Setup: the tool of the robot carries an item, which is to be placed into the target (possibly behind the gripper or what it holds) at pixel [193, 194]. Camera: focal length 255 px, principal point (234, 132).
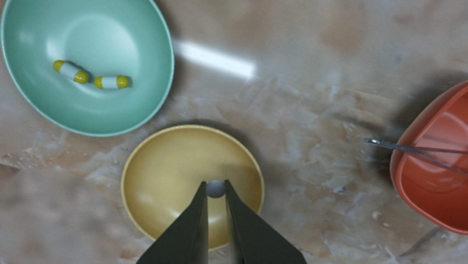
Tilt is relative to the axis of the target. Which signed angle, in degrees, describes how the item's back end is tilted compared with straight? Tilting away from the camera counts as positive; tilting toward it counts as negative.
+10°
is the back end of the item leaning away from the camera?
yes
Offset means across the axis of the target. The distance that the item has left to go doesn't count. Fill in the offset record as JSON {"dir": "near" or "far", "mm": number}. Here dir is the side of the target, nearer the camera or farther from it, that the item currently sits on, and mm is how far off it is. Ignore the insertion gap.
{"dir": "near", "mm": 15.9}
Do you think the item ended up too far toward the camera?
Yes
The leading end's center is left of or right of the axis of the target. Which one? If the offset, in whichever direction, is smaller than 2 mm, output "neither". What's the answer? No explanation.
right
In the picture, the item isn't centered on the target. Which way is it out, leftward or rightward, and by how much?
Rightward, 13.4 mm
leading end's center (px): (215, 186)
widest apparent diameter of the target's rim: 138 px
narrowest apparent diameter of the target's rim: 121 px
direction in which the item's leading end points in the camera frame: [-0.09, -0.47, 0.88]
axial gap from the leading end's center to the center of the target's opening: 12.9 mm
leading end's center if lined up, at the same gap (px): (190, 204)
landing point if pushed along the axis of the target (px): (216, 177)
